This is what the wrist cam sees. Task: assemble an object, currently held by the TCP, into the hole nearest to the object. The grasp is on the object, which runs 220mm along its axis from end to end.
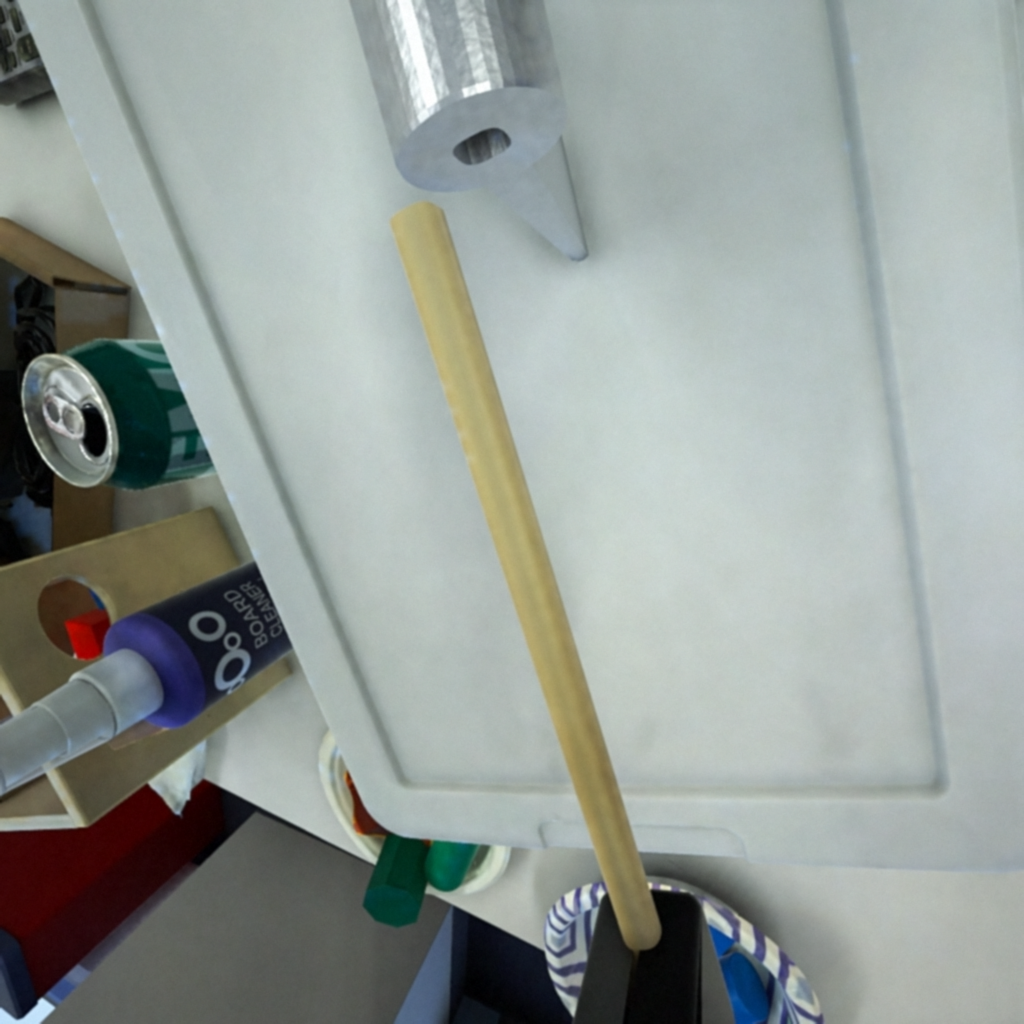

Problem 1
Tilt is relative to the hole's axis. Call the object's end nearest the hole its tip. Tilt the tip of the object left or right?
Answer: Right
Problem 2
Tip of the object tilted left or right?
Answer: Left
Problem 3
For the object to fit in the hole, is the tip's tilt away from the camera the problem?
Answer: Yes
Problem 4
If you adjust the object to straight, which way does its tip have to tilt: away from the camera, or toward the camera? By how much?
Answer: Toward the camera, 2 degrees
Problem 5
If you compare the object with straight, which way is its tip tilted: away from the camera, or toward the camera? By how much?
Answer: Away from the camera, 2 degrees
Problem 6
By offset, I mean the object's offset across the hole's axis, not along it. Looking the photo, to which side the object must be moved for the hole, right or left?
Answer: Right
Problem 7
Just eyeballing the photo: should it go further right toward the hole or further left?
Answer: It should go further right.
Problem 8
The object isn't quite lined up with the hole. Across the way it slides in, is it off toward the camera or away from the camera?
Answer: toward
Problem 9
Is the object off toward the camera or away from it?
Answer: toward
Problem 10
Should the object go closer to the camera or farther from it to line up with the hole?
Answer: Farther
